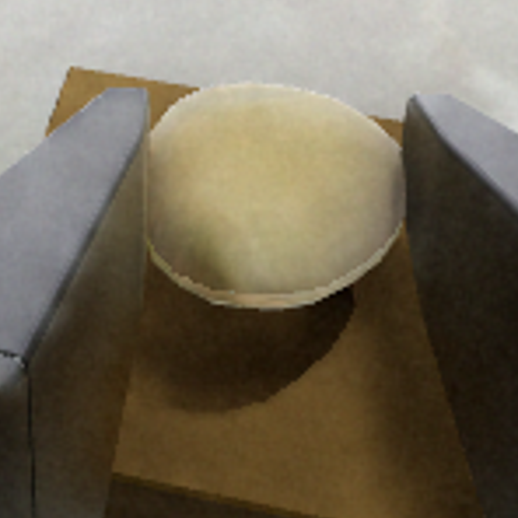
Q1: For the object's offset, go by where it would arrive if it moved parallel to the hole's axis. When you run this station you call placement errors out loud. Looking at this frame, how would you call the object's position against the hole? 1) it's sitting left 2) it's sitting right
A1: 2
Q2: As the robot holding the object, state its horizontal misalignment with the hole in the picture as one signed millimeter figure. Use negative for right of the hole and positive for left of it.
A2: -5 mm
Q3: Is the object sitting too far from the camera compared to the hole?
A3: Yes
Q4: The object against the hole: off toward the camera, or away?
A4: away
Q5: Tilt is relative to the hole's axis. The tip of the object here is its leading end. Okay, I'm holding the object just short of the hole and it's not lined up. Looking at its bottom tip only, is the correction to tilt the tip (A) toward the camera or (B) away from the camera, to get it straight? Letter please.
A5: B
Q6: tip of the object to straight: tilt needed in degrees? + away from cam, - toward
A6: +8°
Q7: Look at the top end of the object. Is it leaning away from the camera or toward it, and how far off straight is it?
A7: Away from the camera, 8 degrees
